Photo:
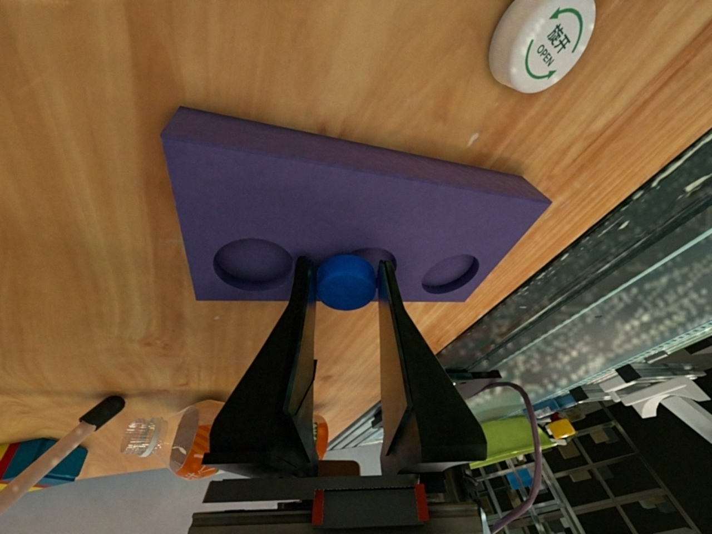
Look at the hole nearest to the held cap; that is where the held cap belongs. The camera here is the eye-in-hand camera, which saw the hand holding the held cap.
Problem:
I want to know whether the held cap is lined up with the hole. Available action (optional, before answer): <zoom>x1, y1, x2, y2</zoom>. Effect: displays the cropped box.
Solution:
<zoom>240, 200, 410, 370</zoom>
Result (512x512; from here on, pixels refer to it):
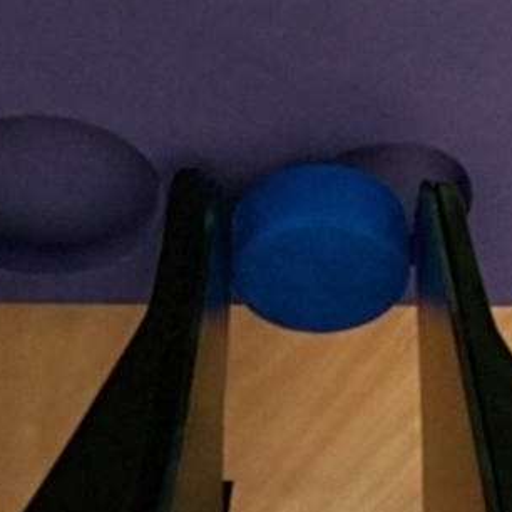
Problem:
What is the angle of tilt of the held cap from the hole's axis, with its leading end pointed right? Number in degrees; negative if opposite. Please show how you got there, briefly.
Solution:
Leading end at (320, 229)
10 mm back along its center line: (320, 273)
If it were straight, that would be at (330, 274)
The difference has a component of 9.1 px left
At about 6.04 px/mm, that's 9.1 / 6.04 = 1.5 mm
Its tail end leans asin(1.5 / 10) = 9° that way, so its leading end points right
Final answer: 9
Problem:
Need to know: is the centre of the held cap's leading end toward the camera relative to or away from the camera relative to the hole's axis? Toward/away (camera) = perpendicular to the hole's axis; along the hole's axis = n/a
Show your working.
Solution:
Leading end at (320, 229), hole at (375, 216)
Gap along the axis ≈ 3.4 mm
Pushed straight in, it lands at (316, 215)
Its miss has a component of 15.8 px toward the camera
Scale that way ≈ 3.65 px/mm
Offset = 15.8 / 3.65 = 4.3 mm
Final answer: Toward
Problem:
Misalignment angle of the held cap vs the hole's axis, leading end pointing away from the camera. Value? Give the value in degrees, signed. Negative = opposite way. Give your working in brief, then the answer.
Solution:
If it were straight, the held cap would be seen about 50° from end-on
It's seen about 45° from end-on
Its tail end leans 50 - 45 = 5° toward the camera, so its leading end points away from the camera
Final answer: 5
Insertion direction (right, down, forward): [-0.19, -0.72, 0.66]
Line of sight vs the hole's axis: 50°
